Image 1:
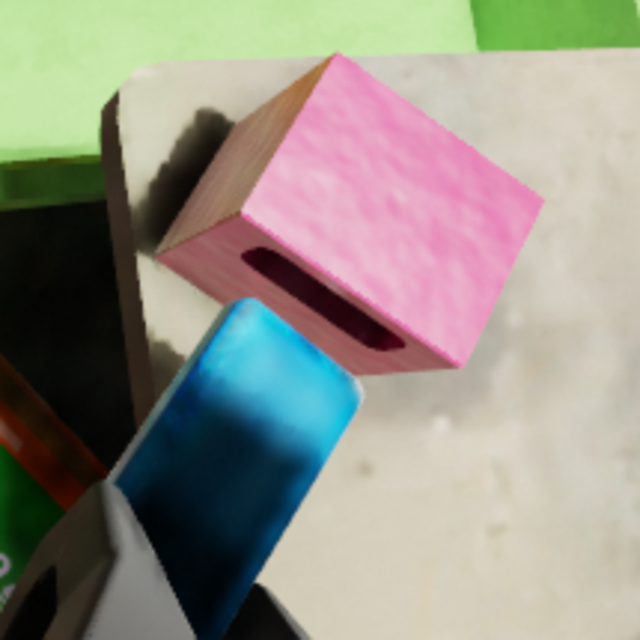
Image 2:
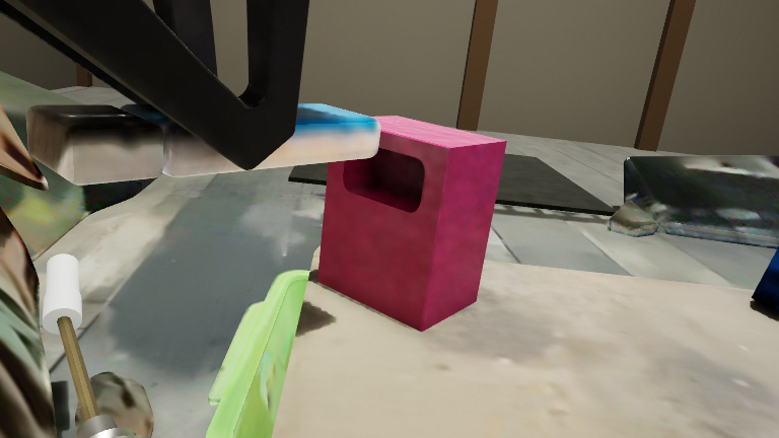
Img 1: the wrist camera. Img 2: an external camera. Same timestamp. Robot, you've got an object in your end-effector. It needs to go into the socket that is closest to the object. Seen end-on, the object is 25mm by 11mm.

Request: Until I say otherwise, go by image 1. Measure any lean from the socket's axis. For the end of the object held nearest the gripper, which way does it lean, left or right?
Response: left
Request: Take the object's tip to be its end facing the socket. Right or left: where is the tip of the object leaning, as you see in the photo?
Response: right
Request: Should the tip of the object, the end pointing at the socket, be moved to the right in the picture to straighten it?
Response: No
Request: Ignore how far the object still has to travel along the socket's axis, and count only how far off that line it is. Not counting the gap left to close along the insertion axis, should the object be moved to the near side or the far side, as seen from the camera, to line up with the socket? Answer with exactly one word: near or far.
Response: far
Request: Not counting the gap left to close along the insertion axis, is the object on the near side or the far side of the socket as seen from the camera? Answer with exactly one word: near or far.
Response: near
